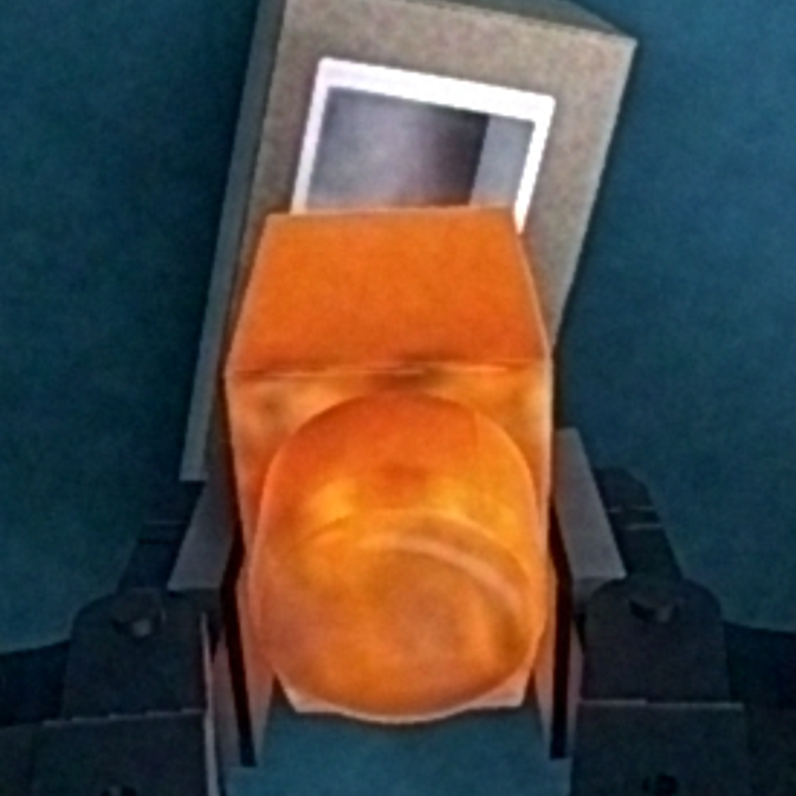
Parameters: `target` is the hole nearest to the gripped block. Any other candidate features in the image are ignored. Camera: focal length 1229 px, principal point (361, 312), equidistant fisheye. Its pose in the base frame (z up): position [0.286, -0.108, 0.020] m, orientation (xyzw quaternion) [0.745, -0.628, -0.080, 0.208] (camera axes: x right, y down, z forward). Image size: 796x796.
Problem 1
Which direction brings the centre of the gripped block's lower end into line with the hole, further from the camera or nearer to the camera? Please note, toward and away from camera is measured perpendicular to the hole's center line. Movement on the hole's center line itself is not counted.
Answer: nearer
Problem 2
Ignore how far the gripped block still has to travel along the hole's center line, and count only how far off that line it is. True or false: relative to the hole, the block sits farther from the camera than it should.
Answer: True
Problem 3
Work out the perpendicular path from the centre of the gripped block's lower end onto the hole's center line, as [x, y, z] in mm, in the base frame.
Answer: [6.3, -1.7, 0.0]
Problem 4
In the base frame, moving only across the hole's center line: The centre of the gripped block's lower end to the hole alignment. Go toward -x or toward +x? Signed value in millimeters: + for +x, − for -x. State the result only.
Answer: 6
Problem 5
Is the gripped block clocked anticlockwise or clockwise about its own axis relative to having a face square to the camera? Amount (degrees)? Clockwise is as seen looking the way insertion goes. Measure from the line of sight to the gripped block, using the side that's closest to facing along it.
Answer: 2° anticlockwise
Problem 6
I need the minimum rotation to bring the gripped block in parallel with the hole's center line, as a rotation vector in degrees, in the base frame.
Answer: [9, 2, 0]
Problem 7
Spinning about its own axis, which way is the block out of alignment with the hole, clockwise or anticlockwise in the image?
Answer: It's out anticlockwise.
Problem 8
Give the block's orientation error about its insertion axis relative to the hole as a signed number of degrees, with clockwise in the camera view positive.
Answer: -14°
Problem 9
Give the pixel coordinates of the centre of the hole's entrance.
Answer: (389, 305)
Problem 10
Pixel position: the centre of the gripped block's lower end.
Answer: (399, 430)
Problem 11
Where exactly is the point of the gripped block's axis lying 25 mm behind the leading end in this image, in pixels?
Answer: (399, 542)
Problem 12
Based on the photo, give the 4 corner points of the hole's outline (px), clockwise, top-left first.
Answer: (328, 84), (537, 120), (440, 493), (253, 474)
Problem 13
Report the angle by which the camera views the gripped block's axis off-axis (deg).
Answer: 30
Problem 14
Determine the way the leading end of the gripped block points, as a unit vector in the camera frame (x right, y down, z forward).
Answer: [0.03, -0.42, 0.91]
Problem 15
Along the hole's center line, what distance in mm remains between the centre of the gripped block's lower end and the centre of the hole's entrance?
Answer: 27 mm
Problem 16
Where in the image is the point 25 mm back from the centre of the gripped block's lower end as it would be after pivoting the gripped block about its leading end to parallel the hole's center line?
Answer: (437, 540)
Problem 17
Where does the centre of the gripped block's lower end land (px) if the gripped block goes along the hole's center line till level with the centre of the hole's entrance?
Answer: (369, 342)
